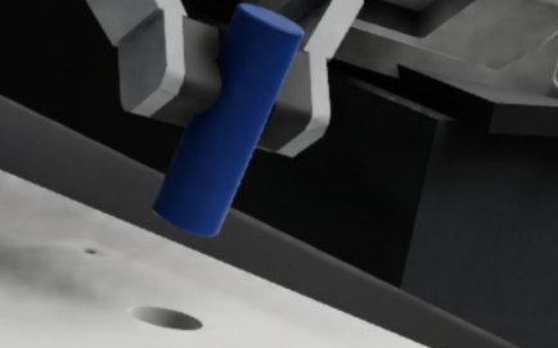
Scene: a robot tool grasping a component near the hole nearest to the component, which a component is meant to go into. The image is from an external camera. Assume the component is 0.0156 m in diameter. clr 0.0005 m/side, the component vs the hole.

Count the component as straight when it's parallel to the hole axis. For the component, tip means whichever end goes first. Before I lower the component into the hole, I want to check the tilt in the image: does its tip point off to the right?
No

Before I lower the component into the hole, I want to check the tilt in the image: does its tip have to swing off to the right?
Yes
